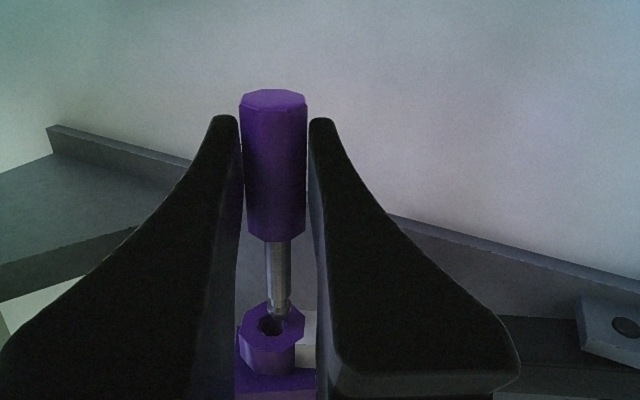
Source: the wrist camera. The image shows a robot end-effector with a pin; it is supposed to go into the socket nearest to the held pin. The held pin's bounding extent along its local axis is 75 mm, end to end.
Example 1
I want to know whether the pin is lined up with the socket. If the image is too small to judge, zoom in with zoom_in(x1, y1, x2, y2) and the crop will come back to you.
zoom_in(240, 250, 340, 350)
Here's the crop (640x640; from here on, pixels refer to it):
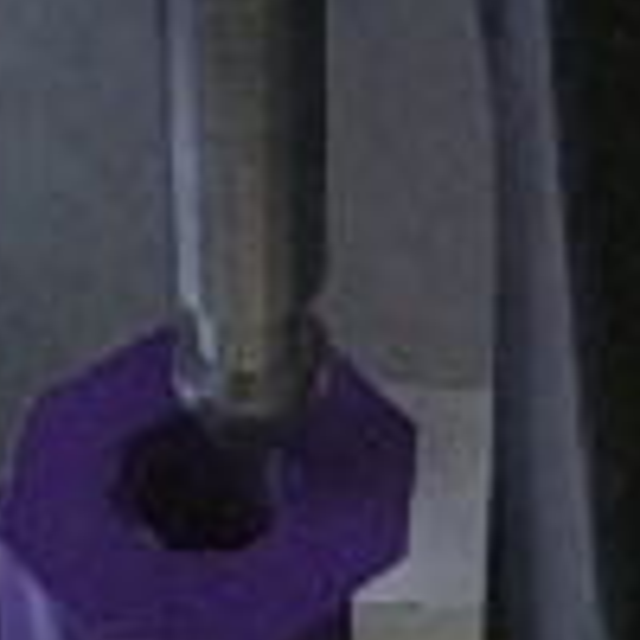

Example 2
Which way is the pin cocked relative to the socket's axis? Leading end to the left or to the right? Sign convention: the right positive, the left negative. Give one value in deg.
0

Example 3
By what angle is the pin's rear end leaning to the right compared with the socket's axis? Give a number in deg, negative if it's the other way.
0

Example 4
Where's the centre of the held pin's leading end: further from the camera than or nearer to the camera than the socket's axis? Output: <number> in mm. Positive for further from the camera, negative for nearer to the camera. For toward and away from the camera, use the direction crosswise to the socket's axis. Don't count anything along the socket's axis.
0.2

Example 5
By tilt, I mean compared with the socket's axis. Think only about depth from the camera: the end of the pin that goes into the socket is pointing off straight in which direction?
Away from the camera
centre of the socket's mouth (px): (213, 480)
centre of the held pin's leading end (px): (253, 428)
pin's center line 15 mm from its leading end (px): (247, 220)
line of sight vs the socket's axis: 43 deg
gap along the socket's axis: 3.5 mm
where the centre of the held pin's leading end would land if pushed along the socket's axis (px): (254, 475)
